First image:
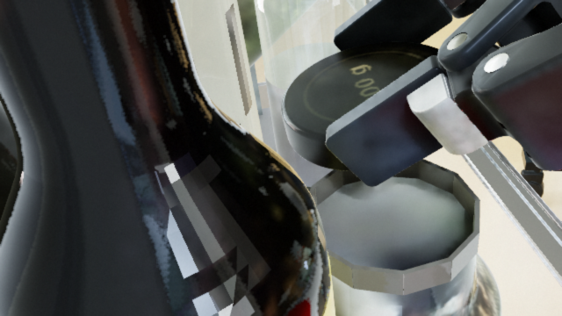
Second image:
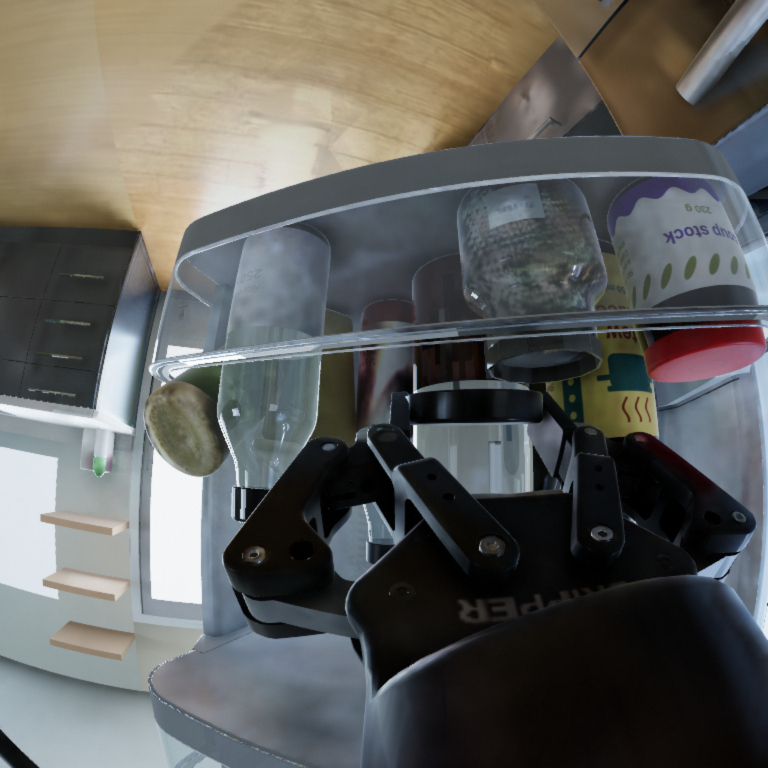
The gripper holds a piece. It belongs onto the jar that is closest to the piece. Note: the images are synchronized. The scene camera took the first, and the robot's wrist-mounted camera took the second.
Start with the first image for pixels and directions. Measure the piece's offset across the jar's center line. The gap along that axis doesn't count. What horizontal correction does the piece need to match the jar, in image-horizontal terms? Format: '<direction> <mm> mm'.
right 4.0 mm
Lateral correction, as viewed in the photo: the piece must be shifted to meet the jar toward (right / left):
Right
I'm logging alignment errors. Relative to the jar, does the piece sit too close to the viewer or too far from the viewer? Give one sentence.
It sits too far from the viewer.
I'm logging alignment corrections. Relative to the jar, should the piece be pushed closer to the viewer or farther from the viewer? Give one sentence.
It should be pushed closer to the viewer.
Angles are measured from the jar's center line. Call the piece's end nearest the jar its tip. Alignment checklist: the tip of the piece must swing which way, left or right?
left
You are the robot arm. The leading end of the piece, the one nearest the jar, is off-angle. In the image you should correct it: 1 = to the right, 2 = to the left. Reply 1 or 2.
2
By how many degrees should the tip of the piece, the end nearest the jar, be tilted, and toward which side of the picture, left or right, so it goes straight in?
7° to the left
